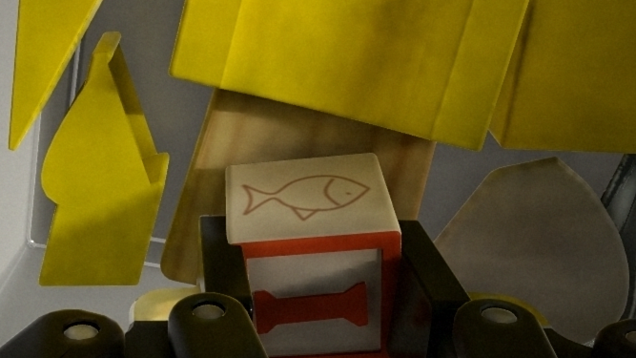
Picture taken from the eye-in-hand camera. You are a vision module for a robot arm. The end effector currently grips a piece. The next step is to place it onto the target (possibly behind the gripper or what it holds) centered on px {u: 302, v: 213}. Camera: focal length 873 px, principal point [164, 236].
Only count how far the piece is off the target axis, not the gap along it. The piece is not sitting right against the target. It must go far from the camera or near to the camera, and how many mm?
Far from the camera, by 5.2 mm.
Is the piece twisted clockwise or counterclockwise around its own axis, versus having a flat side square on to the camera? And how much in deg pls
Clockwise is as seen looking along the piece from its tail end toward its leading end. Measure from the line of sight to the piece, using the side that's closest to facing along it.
4° clockwise
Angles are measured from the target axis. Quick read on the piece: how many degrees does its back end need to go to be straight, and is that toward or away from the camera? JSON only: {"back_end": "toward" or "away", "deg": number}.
{"back_end": "toward", "deg": 5}
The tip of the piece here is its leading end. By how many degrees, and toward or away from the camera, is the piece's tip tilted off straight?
5 degrees, toward the camera.
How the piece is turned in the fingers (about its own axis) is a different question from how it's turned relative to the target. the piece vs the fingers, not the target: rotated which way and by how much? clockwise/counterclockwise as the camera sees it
counterclockwise, 8°
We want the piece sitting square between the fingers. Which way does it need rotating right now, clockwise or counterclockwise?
It needs rotating clockwise, by 8°.
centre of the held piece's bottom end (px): [302, 220]
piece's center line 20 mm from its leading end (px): [310, 273]
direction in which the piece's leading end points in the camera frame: [0.06, -0.53, 0.84]
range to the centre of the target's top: 20.2 cm
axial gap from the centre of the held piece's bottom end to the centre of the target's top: 13.8 mm
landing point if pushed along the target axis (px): [298, 193]
